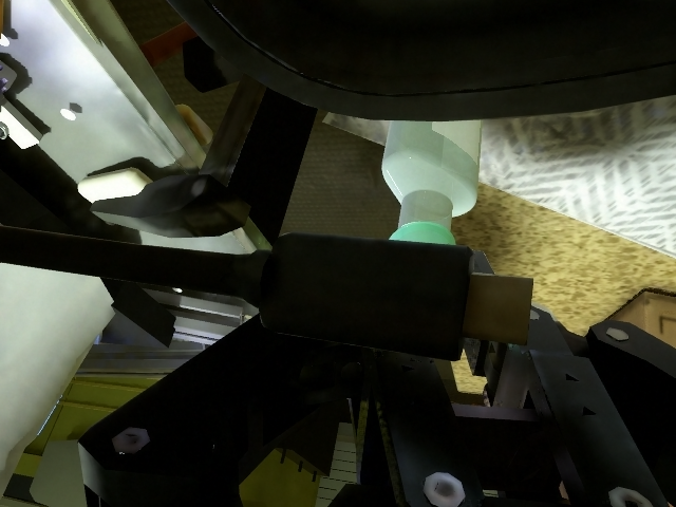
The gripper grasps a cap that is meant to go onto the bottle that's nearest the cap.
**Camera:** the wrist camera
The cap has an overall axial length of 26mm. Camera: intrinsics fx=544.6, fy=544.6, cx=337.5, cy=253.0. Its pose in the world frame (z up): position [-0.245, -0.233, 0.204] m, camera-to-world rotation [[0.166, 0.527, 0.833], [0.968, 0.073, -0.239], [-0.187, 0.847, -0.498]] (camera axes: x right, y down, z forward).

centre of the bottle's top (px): (423, 236)
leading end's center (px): (420, 247)
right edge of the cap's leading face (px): (455, 247)
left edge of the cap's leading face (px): (386, 246)
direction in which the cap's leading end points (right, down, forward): [0.03, -0.69, 0.73]
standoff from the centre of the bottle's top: 5.5 mm
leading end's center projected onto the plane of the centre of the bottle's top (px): (422, 233)
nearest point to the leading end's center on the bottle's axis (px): (421, 250)
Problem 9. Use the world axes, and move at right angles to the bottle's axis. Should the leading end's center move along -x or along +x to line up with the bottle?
+x
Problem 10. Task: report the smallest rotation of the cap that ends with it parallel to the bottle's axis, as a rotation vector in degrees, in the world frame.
[12, 15, 0]
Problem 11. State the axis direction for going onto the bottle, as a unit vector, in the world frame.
[0.00, 0.00, -1.00]
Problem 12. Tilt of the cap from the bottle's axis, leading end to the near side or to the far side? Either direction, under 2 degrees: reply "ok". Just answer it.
far side
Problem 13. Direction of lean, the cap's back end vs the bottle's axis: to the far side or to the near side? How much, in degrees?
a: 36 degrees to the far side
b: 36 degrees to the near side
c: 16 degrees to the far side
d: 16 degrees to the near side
d
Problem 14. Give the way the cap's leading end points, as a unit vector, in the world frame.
[0.25, -0.20, -0.95]
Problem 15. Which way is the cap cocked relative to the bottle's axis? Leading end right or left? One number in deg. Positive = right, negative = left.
-10
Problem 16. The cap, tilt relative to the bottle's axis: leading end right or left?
left
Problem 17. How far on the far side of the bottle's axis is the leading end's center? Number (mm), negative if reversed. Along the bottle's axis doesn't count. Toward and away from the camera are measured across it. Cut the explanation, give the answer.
-2.1
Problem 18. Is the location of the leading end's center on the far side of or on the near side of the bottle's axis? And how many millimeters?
near side, 2.1 mm
